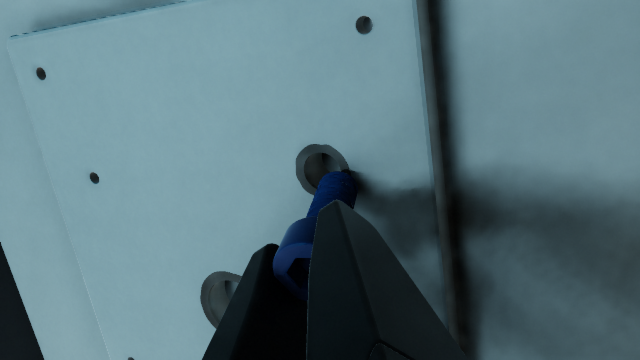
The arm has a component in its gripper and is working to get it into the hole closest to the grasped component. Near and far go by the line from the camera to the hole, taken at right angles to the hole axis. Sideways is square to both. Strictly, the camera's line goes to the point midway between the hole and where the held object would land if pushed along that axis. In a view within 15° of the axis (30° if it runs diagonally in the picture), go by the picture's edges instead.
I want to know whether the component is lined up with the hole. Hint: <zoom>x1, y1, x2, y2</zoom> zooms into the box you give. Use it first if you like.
<zoom>280, 130, 410, 260</zoom>
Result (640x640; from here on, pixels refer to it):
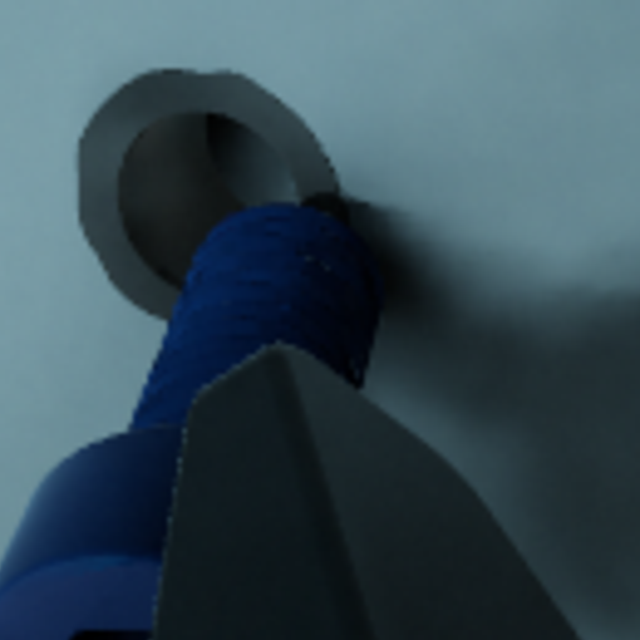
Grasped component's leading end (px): (289, 281)
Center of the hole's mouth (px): (207, 206)
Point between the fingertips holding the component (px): (162, 550)
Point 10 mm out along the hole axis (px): (109, 287)
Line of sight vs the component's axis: 31.9°
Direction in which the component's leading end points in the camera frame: [0.21, -0.48, 0.85]
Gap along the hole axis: 2.0 mm
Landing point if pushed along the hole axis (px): (306, 265)

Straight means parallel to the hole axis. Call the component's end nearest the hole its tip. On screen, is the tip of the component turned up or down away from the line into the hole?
up

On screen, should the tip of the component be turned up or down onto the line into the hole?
down

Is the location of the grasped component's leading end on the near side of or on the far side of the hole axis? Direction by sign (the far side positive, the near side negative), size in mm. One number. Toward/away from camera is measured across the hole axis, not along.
-1.8

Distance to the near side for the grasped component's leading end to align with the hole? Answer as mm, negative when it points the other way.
-1.8
